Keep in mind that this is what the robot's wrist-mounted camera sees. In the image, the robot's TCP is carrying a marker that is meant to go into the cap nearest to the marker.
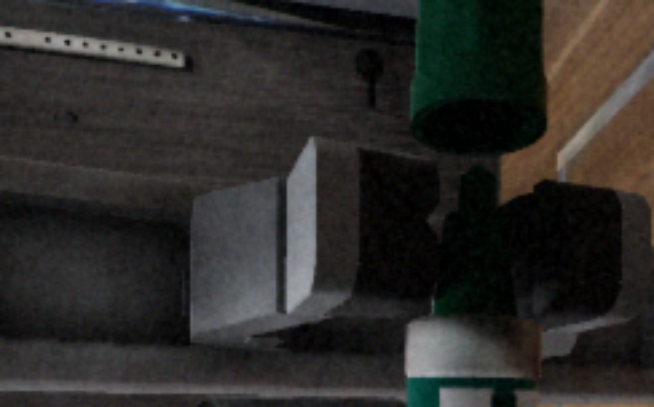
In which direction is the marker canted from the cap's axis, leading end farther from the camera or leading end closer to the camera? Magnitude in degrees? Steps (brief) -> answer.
Leading end at (477, 161)
20 mm back along its center line: (474, 323)
If it were straight, that would be at (475, 322)
The difference has a component of 0.9 px farther from the camera
At about 1.3 px/mm, that's 0.9 / 1.3 = 0.7 mm
Its back end leans asin(0.7 / 20) = 2° that way, so its leading end points closer to the camera
Answer: 2° closer
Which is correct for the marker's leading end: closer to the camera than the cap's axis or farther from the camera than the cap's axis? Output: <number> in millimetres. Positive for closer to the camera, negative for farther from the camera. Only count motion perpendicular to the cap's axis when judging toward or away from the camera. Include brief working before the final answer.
Leading end at (477, 161), cap at (478, 128)
Gap along the axis ≈ 5.7 mm
Pushed straight in, it lands at (478, 116)
Its miss has a component of 12.2 px closer to the camera
Scale that way ≈ 3.72 px/mm
Offset = 12.2 / 3.72 = 3.3 mm
Answer: 3.3
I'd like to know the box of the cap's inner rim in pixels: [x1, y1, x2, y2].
[421, 99, 536, 153]
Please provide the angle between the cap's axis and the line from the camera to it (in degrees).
65
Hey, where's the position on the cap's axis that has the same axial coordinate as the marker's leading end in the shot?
(478, 172)
